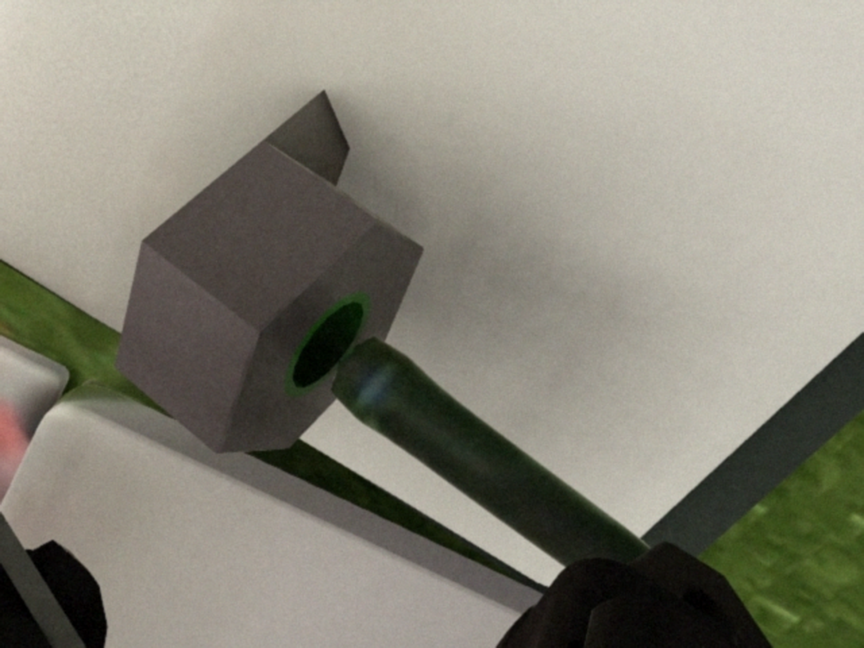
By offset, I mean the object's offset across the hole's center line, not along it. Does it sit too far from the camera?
Yes.

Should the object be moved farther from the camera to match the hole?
No
